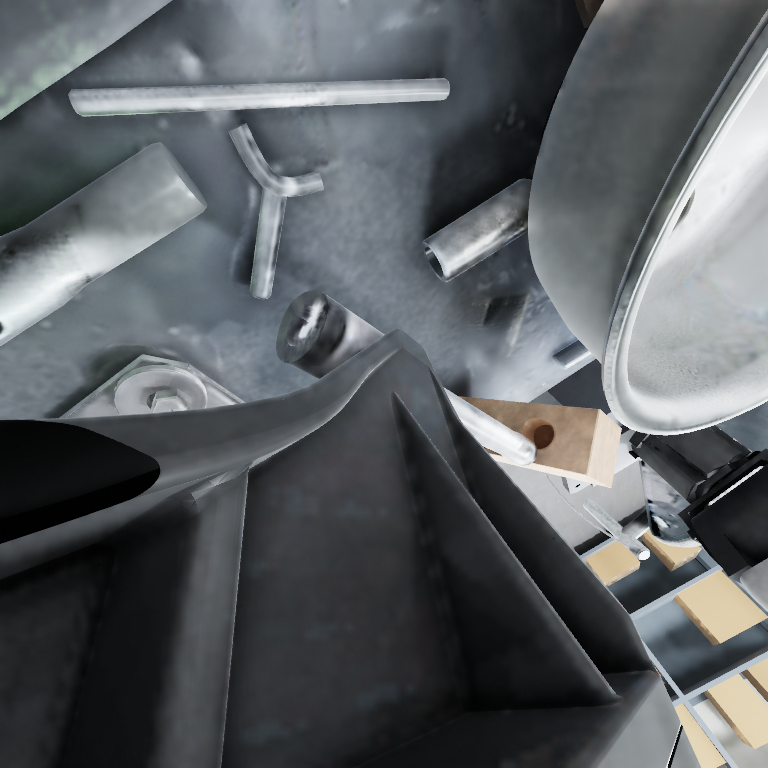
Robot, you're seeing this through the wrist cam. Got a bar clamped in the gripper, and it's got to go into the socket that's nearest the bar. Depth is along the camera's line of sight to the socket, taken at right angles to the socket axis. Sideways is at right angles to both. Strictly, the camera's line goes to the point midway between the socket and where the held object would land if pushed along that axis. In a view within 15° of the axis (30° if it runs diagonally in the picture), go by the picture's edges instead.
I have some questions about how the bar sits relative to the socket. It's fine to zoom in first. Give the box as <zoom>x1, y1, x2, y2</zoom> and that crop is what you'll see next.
<zoom>450, 410, 570, 530</zoom>
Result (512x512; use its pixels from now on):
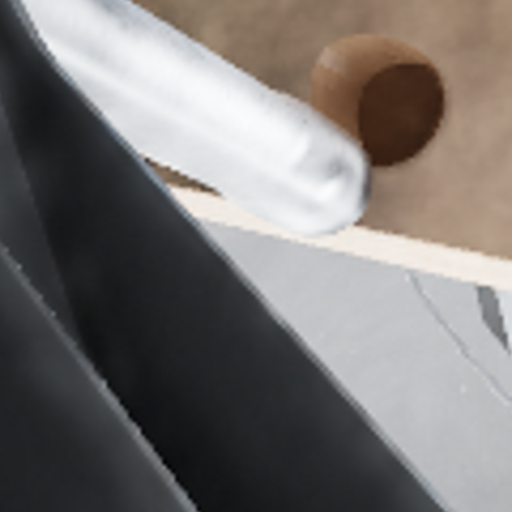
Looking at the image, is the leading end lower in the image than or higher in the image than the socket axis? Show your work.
Leading end at [309, 174], socket at [372, 97]
Gap along the axis ≈ 2.9 mm
Pushed straight in, it lands at [321, 180]
Its miss has a component of 97.3 px down in the image
Scale that way ≈ 8.97 px/mm
Offset = 97.3 / 8.97 = 10.8 mm
Answer: lower
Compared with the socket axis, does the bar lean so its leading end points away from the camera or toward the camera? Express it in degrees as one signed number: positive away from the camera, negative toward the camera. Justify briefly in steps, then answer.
If it were straight, the bar would be seen about 28° from end-on
It's seen about 24° from end-on
Its rear end leans 28 - 24 = 4° toward the camera, so its leading end points away from the camera
Answer: 4
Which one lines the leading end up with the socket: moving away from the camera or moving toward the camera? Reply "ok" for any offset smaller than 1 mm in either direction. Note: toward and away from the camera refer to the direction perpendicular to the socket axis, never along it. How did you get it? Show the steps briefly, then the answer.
Leading end at [309, 174], socket at [372, 97]
Gap along the axis ≈ 2.9 mm
Pushed straight in, it lands at [321, 180]
Its miss has a component of 4.6 px away from the camera
Scale that way ≈ 8.65 px/mm
Offset = 4.6 / 8.65 = 0.5 mm
Answer: ok
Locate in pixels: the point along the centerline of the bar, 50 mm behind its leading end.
[96, 53]
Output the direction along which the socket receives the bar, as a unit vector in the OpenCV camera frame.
[0.70, 0.34, 0.63]
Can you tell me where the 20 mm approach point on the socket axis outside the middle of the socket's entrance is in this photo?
[288, 48]
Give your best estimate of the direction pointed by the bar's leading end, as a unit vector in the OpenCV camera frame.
[0.64, 0.34, 0.69]
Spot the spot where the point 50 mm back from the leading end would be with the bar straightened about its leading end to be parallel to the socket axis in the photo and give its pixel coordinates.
[53, 51]
